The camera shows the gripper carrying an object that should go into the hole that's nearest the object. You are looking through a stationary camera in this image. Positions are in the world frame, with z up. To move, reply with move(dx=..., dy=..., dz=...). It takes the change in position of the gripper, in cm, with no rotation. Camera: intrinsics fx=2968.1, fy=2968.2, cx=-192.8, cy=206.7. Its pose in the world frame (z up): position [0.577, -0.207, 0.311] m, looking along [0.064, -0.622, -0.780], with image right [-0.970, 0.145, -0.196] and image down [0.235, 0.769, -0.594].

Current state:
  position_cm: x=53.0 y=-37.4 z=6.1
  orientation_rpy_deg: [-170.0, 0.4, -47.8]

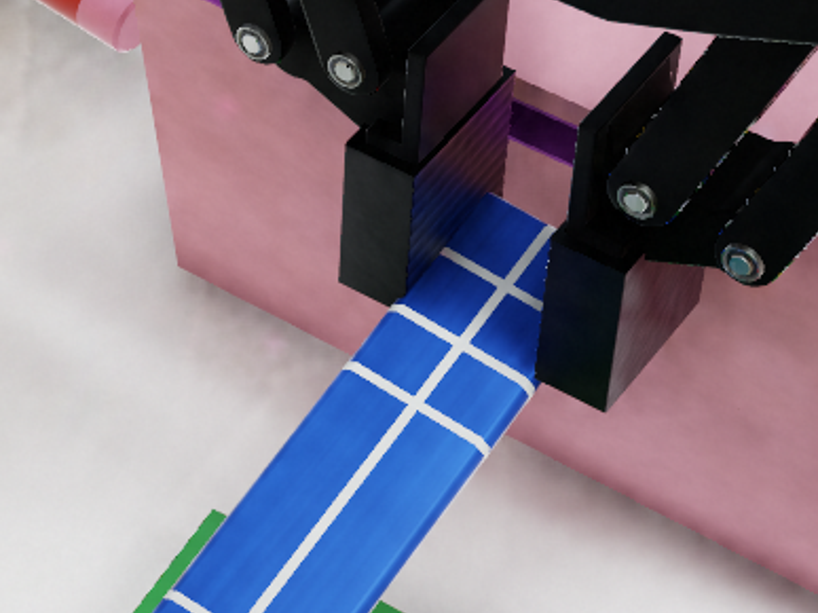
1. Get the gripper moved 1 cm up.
move(dx=0.0, dy=0.0, dz=1.0)
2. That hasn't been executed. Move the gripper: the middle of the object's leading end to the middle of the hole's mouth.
move(dx=-0.6, dy=-1.0, dz=-0.1)
